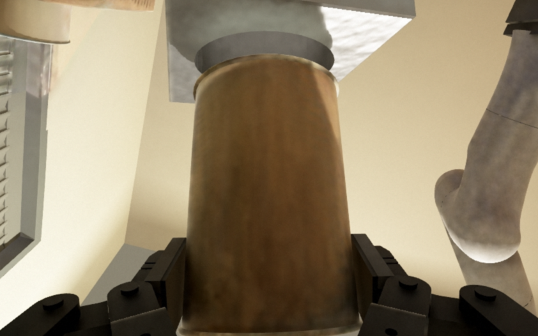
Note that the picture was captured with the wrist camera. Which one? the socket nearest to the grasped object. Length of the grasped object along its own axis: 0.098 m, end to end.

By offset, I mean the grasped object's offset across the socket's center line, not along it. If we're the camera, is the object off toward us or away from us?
toward us
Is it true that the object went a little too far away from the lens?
No
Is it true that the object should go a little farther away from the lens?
Yes
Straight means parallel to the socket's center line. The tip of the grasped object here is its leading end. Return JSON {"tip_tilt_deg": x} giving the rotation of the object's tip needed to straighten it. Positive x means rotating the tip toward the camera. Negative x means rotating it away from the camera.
{"tip_tilt_deg": 9}
